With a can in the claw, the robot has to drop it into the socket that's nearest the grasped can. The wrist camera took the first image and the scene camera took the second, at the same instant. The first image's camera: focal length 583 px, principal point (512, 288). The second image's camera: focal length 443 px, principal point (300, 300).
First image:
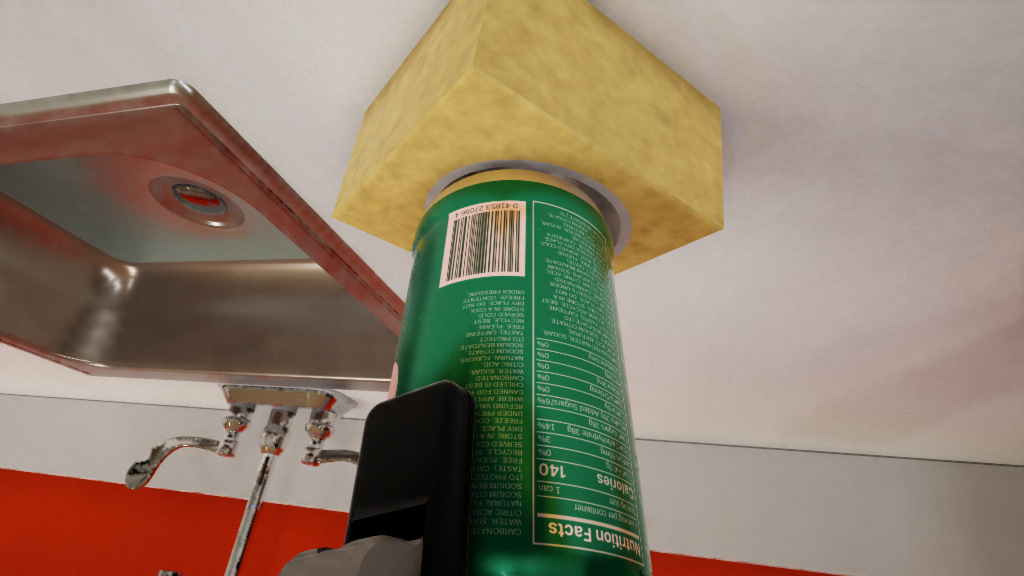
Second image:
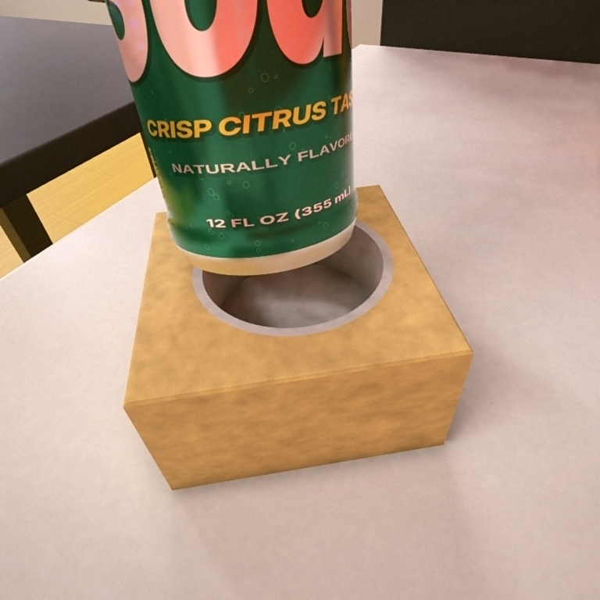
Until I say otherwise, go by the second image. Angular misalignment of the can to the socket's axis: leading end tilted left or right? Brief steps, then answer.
Leading end at (267, 235)
50 mm back along its center line: (237, 44)
If it were straight, that would be at (243, 50)
The difference has a component of 6.6 px left
At about 4.31 px/mm, that's 6.6 / 4.31 = 1.5 mm
Its tail end leans asin(1.5 / 50) = 2° that way, so its leading end points right
=> Right
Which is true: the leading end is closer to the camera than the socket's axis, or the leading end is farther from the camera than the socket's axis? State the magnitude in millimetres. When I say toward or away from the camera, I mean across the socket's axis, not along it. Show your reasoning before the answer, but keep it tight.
The second image: leading end at (267, 235), socket at (292, 261)
The first image: leading end at (513, 236), socket at (527, 226)
Let g be the gap along the axis, d the offset away from the second image's camera, and s the offset to the right in the second image
s ≈ -6.6 mm
In the second image it looks 8.6 mm out along the axis: 0.78 g + 0.62 d + 0.02 s = 8.6
In the first image it looks 3.5 mm out along the axis: 0.85 g - 0.43 d + 0.31 s = 3.5
Solving: g = 8.3 mm, d = 3.6 mm
=> Farther, 3.6 mm
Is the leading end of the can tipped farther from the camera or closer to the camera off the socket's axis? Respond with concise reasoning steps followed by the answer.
If it were straight, the can would be seen about 55° from end-on
It's seen about 67° from end-on
Its tail end leans 67 - 55 = 12° farther from the camera, so its leading end points closer to the camera
=> Closer
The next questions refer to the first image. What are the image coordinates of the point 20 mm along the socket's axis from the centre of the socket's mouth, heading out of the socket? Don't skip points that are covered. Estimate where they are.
(518, 285)
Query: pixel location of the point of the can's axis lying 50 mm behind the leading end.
(508, 399)
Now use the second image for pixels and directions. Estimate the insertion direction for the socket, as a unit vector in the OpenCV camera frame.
[0.06, 0.72, 0.69]
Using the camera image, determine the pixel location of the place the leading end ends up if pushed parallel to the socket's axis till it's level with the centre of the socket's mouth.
(270, 257)
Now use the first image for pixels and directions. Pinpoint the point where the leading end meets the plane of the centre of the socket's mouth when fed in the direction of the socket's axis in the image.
(517, 212)
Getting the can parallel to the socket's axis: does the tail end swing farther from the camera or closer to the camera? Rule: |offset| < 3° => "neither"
Farther
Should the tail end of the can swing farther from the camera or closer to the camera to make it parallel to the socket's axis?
Farther
